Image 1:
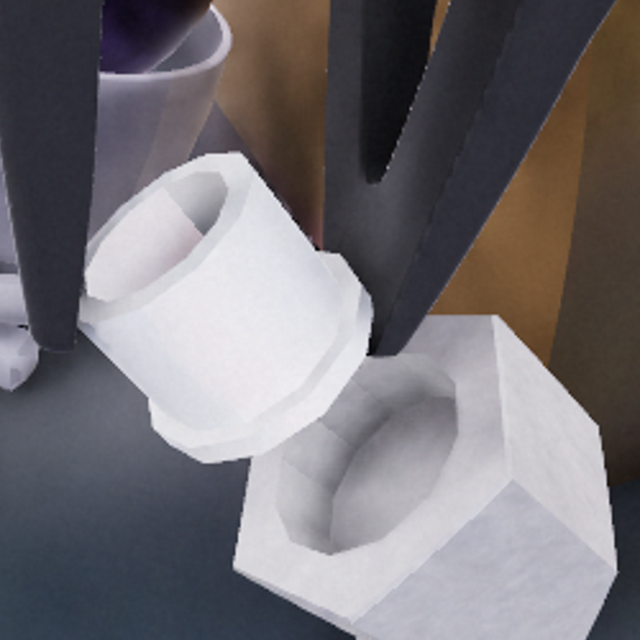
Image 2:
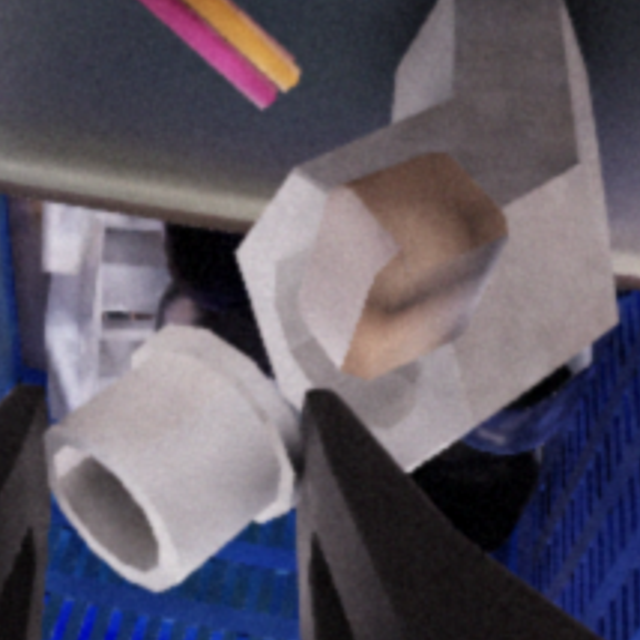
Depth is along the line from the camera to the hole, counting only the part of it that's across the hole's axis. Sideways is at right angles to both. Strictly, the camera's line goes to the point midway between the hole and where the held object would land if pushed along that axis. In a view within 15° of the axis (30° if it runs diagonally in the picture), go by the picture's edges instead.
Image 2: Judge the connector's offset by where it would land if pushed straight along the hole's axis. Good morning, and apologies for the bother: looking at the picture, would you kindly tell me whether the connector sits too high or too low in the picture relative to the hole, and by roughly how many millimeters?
Too low, by 2.0 mm
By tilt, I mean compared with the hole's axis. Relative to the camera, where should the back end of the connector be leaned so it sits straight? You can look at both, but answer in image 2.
Away from the camera
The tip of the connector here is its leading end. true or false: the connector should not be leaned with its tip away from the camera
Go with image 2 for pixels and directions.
true
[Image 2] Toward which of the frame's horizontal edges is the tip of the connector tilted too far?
Toward the top edge
